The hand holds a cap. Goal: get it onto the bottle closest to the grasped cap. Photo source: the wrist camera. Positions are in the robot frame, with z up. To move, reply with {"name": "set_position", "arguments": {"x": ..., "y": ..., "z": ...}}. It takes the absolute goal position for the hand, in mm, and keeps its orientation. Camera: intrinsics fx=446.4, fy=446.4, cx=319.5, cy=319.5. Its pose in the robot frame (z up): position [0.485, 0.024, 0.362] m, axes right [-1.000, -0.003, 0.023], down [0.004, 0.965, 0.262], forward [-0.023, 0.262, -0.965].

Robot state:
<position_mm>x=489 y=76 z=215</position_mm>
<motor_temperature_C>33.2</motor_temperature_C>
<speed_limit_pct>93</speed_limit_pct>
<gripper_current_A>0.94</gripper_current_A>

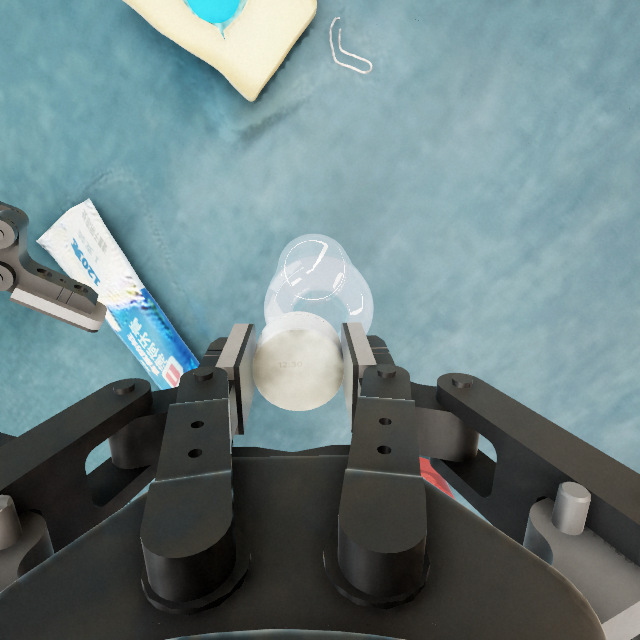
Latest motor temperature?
33.2 C
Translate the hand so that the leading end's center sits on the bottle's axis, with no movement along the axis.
{"name": "set_position", "arguments": {"x": 480, "y": 75, "z": 215}}
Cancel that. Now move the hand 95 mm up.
{"name": "set_position", "arguments": {"x": 489, "y": 76, "z": 310}}
